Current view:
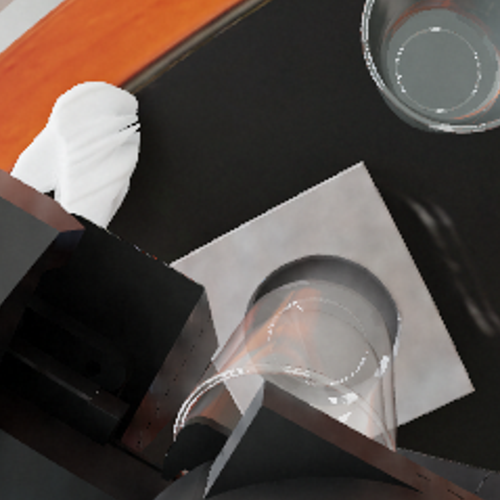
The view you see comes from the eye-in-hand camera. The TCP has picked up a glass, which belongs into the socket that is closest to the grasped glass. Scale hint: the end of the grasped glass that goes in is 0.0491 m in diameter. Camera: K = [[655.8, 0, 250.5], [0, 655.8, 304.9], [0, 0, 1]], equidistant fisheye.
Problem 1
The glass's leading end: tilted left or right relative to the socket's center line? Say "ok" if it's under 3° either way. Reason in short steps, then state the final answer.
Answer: Leading end at [317, 342]
20 mm back along its center line: [307, 377]
If it were straight, that would be at [312, 359]
The difference has a component of 4.4 px left
At about 3.49 px/mm, that's 4.4 / 3.49 = 1.3 mm
Its rear end leans asin(1.3 / 20) = 4° that way, so its leading end points right
Answer: right
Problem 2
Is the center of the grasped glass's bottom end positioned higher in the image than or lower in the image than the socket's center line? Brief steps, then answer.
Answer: Leading end at [317, 342], socket at [321, 332]
Gap along the axis ≈ 8.4 mm
Pushed straight in, it lands at [319, 335]
Its miss has a component of 3.6 px toward the bottom of the picture
Scale that way ≈ 2.98 px/mm
Offset = 3.6 / 2.98 = 1.2 mm
Answer: lower
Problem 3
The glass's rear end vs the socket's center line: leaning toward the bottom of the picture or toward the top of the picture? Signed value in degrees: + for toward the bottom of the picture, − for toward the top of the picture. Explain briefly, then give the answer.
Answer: Leading end at [317, 342]
20 mm back along its center line: [307, 377]
If it were straight, that would be at [312, 359]
The difference has a component of 18.3 px toward the bottom of the picture
At about 3.35 px/mm, that's 18.3 / 3.35 = 5.5 mm
Its rear end leans asin(5.5 / 20) = 16° that way, so its leading end points toward the top of the picture
Answer: +16
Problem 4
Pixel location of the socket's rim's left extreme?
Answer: [243, 328]
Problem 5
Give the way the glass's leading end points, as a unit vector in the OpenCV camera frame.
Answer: [0.23, -0.46, 0.86]
